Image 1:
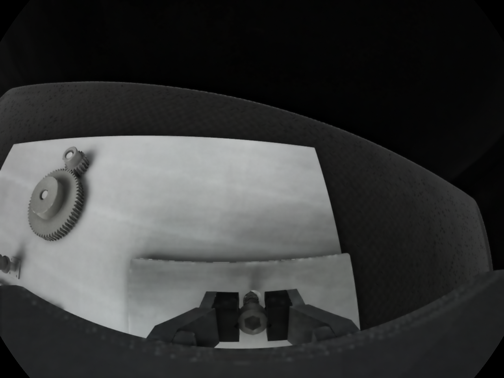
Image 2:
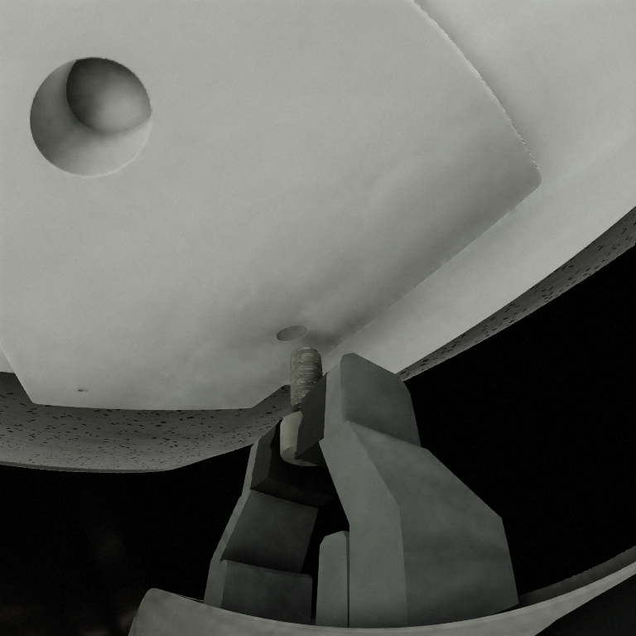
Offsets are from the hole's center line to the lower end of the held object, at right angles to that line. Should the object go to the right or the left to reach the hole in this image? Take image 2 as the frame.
The left
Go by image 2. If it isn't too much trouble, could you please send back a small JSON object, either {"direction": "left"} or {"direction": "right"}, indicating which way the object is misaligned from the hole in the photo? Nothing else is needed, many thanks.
{"direction": "right"}
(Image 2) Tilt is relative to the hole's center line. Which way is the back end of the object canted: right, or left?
It's canted left.
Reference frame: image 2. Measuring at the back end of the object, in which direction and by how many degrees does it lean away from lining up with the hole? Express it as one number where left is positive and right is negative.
+9°
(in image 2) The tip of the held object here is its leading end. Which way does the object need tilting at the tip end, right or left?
Left
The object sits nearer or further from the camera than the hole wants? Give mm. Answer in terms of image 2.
Nearer, 2.9 mm.
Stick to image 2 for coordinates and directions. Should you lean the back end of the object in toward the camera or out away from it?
away
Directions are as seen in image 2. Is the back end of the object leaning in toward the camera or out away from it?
toward
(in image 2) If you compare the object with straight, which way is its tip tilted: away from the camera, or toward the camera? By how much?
Away from the camera, 21 degrees
